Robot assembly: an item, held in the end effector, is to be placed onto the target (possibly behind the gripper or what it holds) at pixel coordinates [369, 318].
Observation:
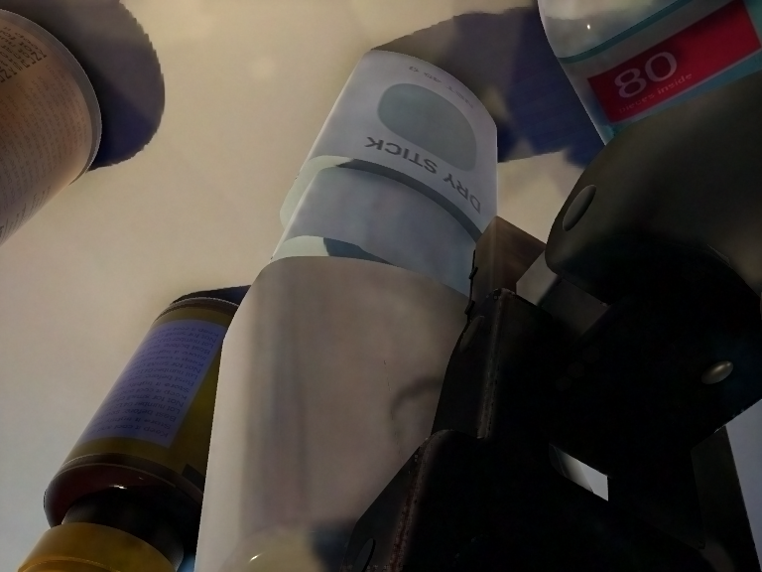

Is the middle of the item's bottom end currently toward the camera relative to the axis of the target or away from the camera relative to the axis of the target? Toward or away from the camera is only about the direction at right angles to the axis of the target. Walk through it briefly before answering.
Leading end at [383, 360], target at [369, 318]
Gap along the axis ≈ 20.4 mm
Pushed straight on, it lands at [399, 283]
Its miss has a component of 41.5 px toward the camera
Scale that way ≈ 4.72 px/mm
Offset = 41.5 / 4.72 = 8.8 mm
Final answer: toward

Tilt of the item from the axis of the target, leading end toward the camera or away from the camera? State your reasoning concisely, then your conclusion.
Leading end at [383, 360]
10 mm back along its center line: [392, 406]
If it were straight, that would be at [374, 408]
The difference has a component of 4.6 px toward the camera
At about 5.44 px/mm, that's 4.6 / 5.44 = 0.8 mm
Its back end leans asin(0.8 / 10) = 5° that way, so its leading end points away from the camera
Final answer: away

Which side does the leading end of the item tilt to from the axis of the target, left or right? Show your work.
Leading end at [383, 360]
10 mm back along its center line: [392, 406]
If it were straight, that would be at [374, 408]
The difference has a component of 17.0 px right
At about 7.48 px/mm, that's 17.0 / 7.48 = 2.3 mm
Its back end leans asin(2.3 / 10) = 13° that way, so its leading end points left
Final answer: left

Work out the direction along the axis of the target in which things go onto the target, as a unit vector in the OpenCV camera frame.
[0.13, -0.56, 0.82]
